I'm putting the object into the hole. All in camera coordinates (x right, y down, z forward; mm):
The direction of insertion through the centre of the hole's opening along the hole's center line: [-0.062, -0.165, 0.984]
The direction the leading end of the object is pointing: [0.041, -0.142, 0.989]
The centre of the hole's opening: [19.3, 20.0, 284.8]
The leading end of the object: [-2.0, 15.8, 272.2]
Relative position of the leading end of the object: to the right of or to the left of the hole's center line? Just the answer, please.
Left

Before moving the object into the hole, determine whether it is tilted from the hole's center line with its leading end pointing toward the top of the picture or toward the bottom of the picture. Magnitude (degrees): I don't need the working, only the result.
Down, 1.3°

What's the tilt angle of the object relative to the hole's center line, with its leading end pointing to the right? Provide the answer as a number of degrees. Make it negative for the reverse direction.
5.9

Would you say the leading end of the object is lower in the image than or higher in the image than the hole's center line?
Higher
